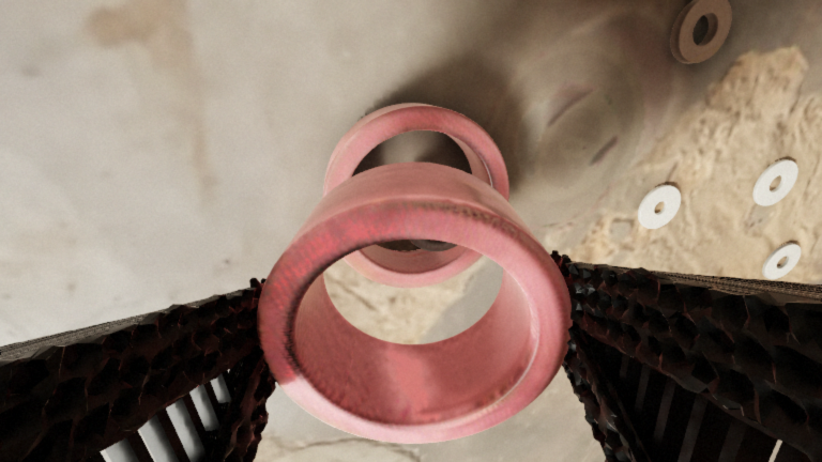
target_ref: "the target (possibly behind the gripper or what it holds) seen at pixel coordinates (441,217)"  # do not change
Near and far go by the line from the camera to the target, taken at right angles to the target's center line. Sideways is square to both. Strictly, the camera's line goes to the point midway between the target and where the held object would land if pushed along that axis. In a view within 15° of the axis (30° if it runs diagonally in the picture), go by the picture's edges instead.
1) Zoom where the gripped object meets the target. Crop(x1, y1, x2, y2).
crop(280, 92, 650, 462)
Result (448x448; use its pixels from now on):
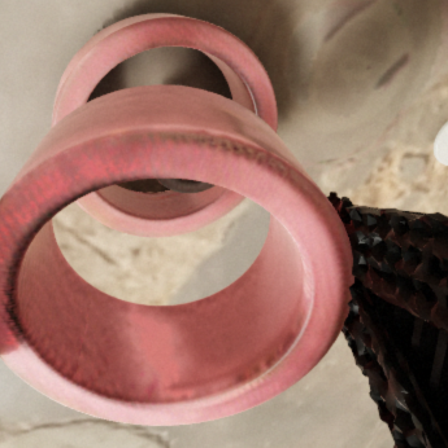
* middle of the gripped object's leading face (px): (161, 222)
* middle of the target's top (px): (195, 152)
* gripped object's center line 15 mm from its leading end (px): (162, 261)
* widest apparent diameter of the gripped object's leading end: 284 px
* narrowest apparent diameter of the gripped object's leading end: 241 px
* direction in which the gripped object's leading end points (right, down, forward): [-0.01, -0.43, 0.90]
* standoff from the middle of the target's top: 21 mm
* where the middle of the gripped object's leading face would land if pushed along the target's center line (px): (146, 185)
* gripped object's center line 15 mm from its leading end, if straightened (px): (175, 258)

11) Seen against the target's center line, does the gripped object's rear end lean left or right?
left

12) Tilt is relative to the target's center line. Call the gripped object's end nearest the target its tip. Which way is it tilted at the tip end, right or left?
right

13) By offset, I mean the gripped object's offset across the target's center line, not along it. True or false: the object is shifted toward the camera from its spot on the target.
False

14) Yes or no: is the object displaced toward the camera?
No

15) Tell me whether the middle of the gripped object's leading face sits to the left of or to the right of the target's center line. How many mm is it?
18 mm left

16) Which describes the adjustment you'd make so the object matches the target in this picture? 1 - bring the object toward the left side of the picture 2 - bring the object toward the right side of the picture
2
